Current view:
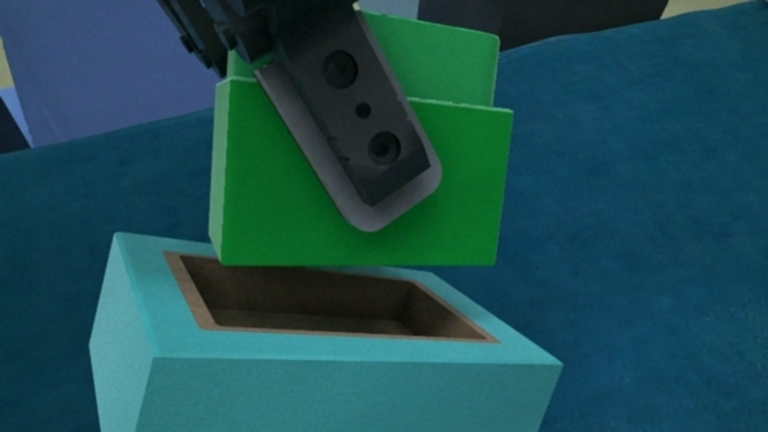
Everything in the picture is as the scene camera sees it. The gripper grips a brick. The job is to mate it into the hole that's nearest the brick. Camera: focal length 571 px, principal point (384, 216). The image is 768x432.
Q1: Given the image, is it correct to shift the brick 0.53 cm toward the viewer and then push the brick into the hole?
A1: Not yet. Tilt the brick's rear end 12° to the right and 2° toward the viewer, pivoting on its leading end. Twist it 10° anticlockwise, as seen from its rear end. Then make that move, and guide it straight in.
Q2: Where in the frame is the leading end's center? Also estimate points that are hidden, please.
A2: (349, 249)
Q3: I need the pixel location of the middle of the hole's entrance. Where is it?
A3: (337, 298)
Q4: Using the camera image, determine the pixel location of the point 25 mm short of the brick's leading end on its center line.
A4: (358, 143)
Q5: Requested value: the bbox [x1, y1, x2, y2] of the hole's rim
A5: [178, 254, 488, 339]
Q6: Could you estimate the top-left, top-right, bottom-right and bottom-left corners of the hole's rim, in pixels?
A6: (178, 254), (411, 281), (488, 339), (216, 326)
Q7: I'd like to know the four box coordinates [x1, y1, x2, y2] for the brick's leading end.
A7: [208, 234, 496, 266]
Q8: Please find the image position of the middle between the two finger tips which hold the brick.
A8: (355, 170)
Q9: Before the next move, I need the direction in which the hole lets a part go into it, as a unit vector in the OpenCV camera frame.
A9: [-0.29, 0.94, 0.17]
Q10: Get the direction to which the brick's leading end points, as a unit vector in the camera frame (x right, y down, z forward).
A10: [-0.09, 0.99, 0.14]
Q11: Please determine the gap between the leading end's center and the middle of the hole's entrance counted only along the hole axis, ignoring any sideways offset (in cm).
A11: 1.04
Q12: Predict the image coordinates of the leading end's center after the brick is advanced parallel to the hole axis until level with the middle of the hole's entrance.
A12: (337, 290)
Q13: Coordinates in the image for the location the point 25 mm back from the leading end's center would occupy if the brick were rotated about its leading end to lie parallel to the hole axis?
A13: (380, 148)
